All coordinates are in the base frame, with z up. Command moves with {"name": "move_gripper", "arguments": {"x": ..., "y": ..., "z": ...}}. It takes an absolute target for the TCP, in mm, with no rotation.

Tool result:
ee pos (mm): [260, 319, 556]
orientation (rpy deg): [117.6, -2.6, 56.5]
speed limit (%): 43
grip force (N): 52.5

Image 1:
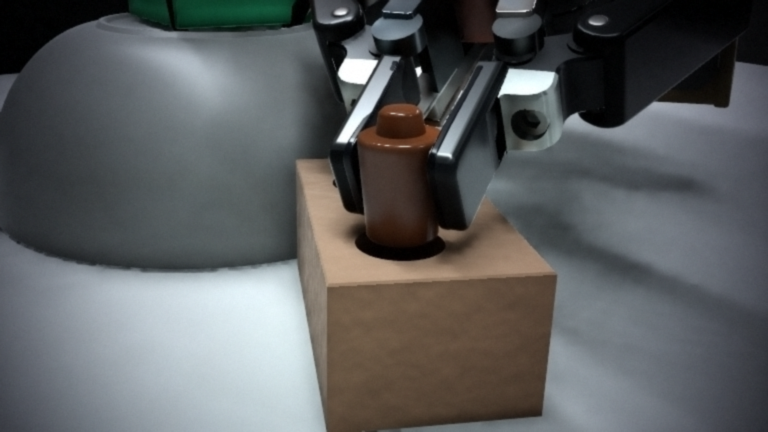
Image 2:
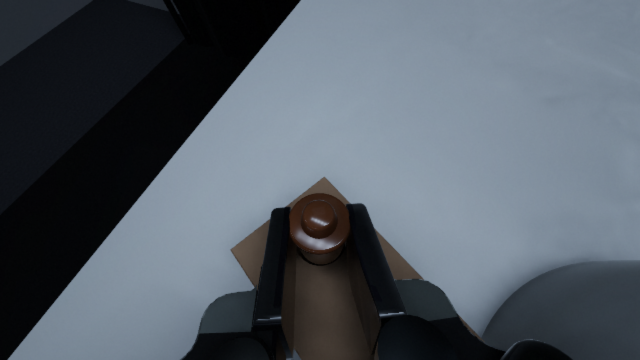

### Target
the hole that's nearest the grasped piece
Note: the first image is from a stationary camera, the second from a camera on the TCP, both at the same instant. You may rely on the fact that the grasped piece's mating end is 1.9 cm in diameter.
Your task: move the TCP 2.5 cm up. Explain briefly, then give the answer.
Now at [260, 319, 556]
Move by [0, 0, 25]
x: 260 + 0 = 260
y: 319 + 0 = 319
z: 556 + 25 = 581
=> {"name": "move_gripper", "arguments": {"x": 260, "y": 319, "z": 581}}

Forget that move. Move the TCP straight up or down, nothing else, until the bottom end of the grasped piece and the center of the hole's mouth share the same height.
{"name": "move_gripper", "arguments": {"x": 260, "y": 319, "z": 554}}
